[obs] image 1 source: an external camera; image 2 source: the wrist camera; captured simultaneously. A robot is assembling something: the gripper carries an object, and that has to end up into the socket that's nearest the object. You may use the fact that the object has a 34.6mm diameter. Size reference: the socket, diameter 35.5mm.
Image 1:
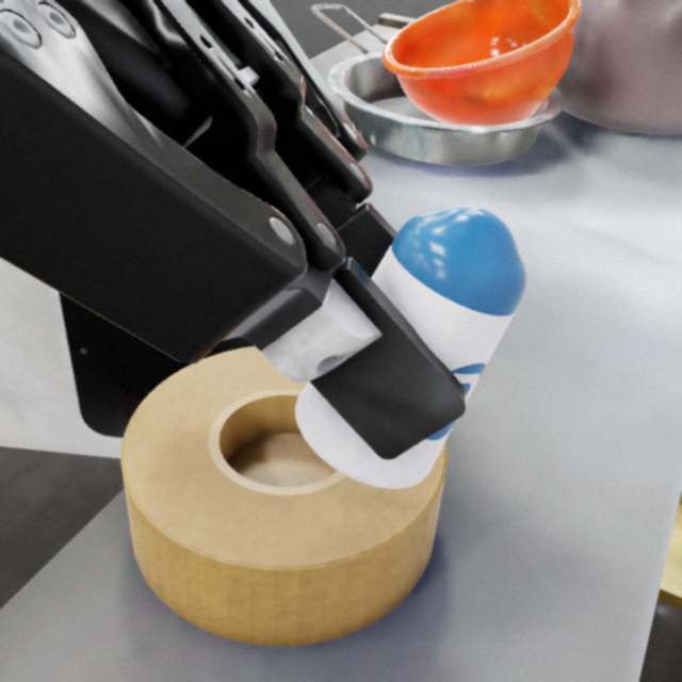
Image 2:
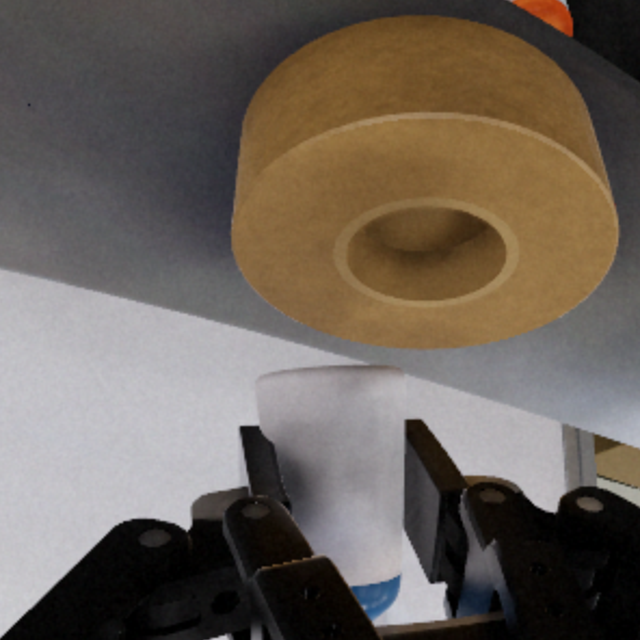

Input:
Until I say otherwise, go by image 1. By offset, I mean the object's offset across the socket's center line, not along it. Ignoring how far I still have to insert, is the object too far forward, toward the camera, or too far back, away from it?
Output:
It's too far forward.
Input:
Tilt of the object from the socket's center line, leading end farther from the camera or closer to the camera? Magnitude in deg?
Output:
Closer, 7°
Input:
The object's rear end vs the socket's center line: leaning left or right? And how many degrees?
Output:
Right, 21°
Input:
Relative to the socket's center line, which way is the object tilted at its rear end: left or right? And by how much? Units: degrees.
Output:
Right, 21°
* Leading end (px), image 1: (360, 439)
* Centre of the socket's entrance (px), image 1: (286, 438)
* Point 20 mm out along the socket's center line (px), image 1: (287, 379)
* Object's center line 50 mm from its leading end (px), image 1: (463, 258)
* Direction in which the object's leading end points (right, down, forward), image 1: [-0.41, 0.79, 0.45]
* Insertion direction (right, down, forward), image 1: [-0.05, 0.81, 0.59]
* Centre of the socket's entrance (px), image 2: (426, 258)
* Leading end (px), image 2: (329, 371)
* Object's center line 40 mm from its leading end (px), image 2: (337, 547)
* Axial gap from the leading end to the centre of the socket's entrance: 19.7 mm
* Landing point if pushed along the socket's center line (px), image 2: (331, 297)
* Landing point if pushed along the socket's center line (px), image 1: (355, 498)
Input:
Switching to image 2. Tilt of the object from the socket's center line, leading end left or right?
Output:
Left
